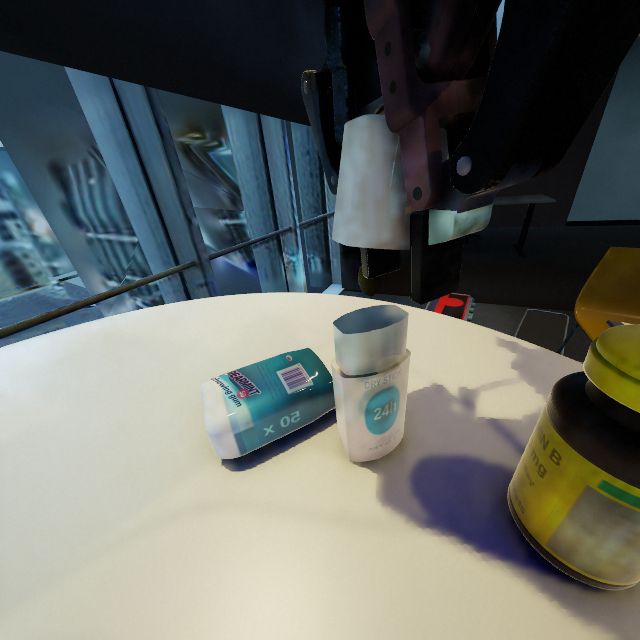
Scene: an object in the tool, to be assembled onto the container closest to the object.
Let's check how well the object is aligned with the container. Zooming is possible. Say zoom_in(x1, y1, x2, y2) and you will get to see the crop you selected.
zoom_in(230, 110, 540, 420)
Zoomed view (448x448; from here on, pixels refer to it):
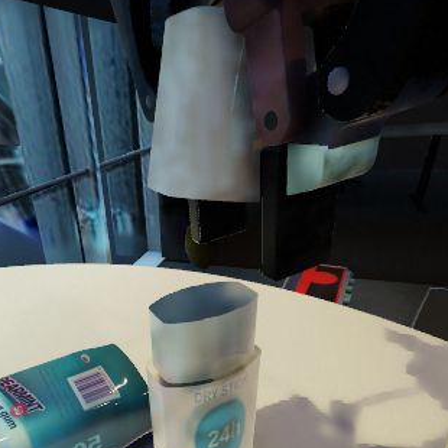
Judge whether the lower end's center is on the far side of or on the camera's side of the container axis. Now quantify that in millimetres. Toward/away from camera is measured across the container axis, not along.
Far side, 2.2 mm
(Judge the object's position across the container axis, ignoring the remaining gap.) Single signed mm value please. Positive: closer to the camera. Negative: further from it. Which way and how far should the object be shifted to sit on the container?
2.2
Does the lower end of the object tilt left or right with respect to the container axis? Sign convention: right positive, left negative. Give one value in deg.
-10
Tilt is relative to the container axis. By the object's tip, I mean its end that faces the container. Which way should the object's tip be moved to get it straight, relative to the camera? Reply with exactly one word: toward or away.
away
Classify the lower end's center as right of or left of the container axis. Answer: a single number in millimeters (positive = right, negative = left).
5.1
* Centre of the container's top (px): (203, 300)
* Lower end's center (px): (219, 192)
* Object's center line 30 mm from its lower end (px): (240, 83)
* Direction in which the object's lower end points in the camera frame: [-0.09, 0.89, 0.45]
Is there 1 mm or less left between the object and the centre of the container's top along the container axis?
No
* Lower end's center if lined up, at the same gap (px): (202, 195)
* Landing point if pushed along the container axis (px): (218, 297)
